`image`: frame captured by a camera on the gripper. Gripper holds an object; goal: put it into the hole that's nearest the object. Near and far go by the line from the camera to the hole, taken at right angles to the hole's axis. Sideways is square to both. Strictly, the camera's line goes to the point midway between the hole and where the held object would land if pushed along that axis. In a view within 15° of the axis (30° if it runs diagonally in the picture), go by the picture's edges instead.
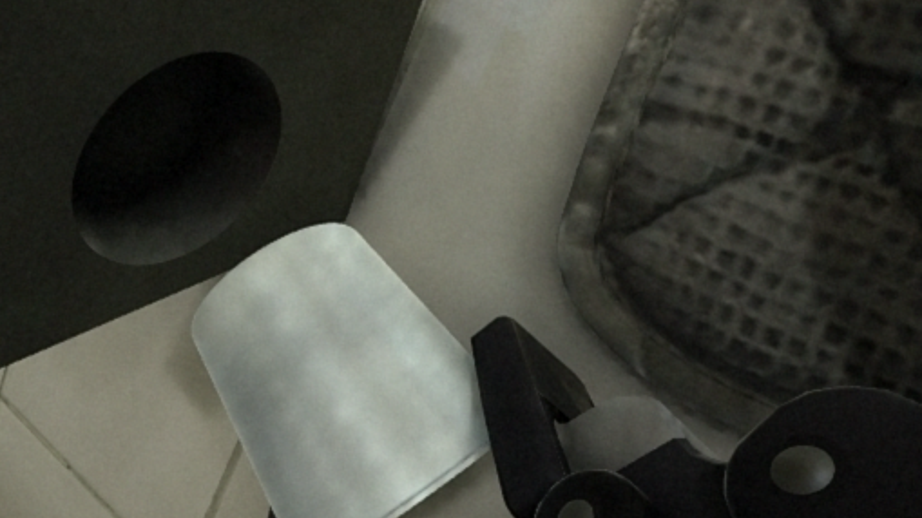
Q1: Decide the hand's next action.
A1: Tilt the object's tail end 11 deg up in the image and 5 deg toward the camera, pivoting on its leading end. Move the object 4.1 mm up in the image and 18.9 mm toward the camera. Then guide it straight in.
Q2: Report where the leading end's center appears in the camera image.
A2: (275, 284)
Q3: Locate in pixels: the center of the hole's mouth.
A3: (188, 169)
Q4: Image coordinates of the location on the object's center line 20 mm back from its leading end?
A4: (333, 371)
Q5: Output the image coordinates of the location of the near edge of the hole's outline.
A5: (116, 95)
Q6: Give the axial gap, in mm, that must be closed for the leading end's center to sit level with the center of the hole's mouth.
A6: 17.4 mm
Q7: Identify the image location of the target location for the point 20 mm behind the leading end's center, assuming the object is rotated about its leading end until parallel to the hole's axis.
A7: (348, 355)
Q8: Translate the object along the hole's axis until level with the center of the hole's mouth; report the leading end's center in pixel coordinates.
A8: (219, 229)
